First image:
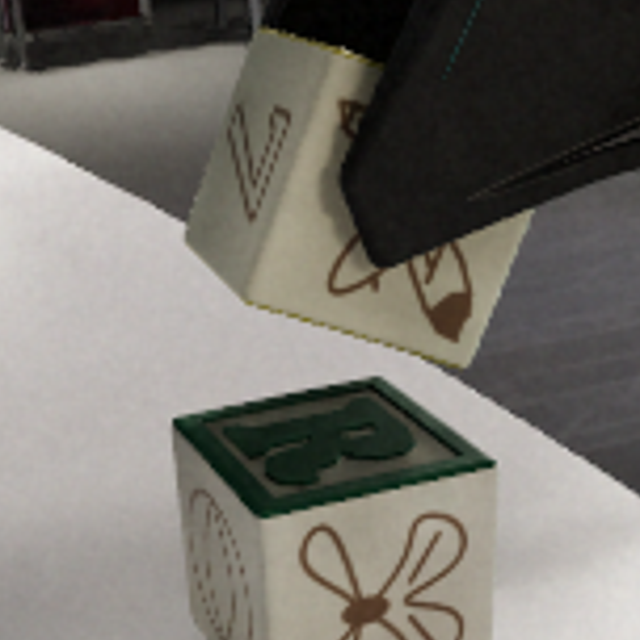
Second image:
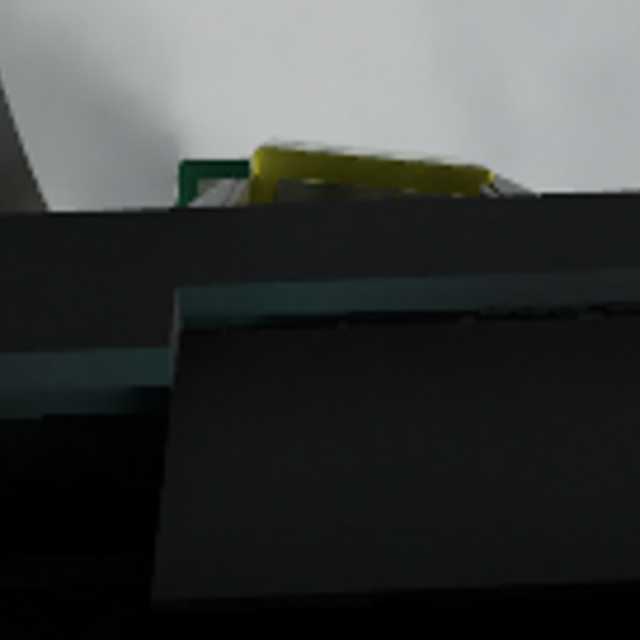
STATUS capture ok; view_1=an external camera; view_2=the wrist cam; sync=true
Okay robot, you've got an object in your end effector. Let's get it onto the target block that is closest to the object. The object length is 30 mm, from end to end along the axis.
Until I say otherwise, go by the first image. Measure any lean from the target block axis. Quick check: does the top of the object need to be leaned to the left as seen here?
Yes.
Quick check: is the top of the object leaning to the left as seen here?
No.
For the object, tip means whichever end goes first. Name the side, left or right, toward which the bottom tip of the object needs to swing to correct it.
right
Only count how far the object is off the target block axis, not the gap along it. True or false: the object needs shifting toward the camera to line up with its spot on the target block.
True
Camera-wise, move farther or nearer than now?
Nearer
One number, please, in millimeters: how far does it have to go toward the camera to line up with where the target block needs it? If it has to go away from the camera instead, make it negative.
+13.6 mm
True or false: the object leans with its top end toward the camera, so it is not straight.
False
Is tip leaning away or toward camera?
toward
